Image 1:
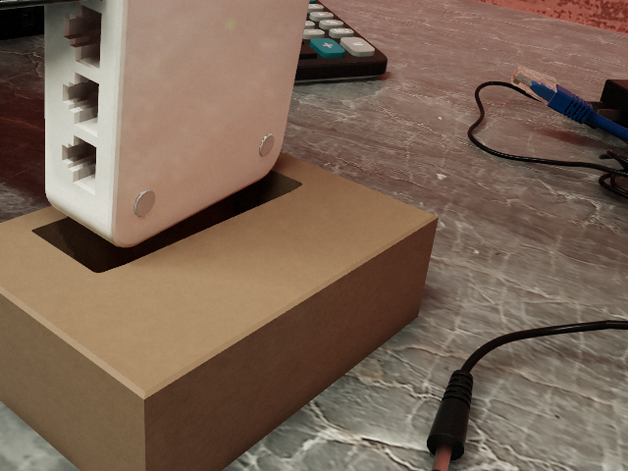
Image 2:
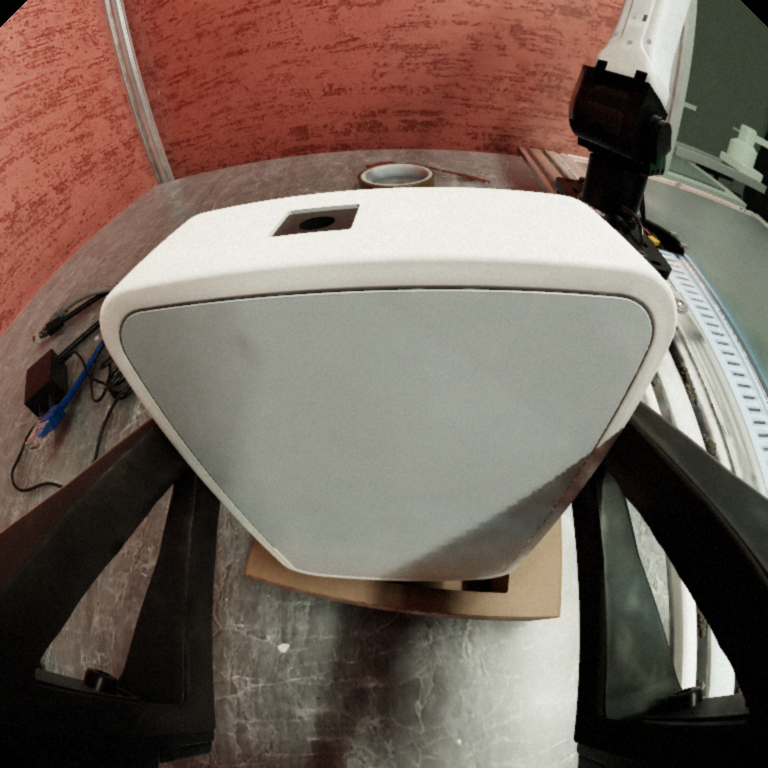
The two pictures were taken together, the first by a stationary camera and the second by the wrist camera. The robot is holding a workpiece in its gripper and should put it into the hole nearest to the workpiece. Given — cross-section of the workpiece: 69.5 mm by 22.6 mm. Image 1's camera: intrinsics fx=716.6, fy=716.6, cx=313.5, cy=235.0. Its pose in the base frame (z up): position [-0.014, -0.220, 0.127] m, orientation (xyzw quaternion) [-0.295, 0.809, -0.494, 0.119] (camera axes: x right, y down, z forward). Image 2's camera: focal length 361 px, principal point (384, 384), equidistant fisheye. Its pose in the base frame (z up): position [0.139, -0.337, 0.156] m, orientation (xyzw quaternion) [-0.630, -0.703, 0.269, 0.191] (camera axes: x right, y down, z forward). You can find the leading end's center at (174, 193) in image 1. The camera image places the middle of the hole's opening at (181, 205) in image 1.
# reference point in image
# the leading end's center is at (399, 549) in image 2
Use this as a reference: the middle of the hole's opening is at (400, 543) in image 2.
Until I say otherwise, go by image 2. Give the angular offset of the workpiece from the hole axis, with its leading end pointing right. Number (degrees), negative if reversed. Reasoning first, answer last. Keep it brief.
Leading end at (399, 549)
50 mm back along its center line: (392, 472)
If it were straight, that would be at (391, 497)
The difference has a component of 0.9 px right
At about 4.98 px/mm, that's 0.9 / 4.98 = 0.2 mm
Its back end leans asin(0.2 / 50) = 0° that way
So: 0
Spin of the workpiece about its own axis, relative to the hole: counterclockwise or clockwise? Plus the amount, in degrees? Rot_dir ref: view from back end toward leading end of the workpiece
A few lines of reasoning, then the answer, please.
Across its leading end, its midline runs from (308, 544) to (492, 547)
Matched to the hole, that would run from (310, 534) to (492, 558)
So it's rolled about 7° counterclockwise
So: counterclockwise, 7°
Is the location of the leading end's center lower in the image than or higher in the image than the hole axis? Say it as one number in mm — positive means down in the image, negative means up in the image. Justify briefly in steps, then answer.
Leading end at (399, 549), hole at (400, 543)
Gap along the axis ≈ 2.6 mm
Pushed straight in, it lands at (399, 551)
Its miss has a component of 7.7 px down in the image
Scale that way ≈ 2.86 px/mm
Offset = 7.7 / 2.86 = 2.7 mm
So: 2.7
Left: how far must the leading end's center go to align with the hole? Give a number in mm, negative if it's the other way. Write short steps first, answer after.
Leading end at (399, 549), hole at (400, 543)
Gap along the axis ≈ 2.6 mm
Pushed straight in, it lands at (399, 551)
Its miss has a component of 0.9 px left
Scale that way ≈ 3.03 px/mm
Offset = 0.9 / 3.03 = 0.3 mm
So: -0.3
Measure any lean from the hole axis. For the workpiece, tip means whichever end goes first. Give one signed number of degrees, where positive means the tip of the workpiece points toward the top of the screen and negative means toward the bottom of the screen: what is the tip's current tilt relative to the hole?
-6
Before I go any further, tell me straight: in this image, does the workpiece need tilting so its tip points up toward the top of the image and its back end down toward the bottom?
Yes
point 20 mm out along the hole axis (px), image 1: (182, 137)
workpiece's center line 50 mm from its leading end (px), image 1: (193, 12)
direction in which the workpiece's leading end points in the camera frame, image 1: [-0.19, 0.83, 0.53]
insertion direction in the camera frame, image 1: [-0.10, 0.87, 0.48]
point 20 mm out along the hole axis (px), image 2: (398, 527)
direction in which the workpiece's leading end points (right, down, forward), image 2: [0.07, 0.70, 0.71]
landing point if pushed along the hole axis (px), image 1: (174, 202)
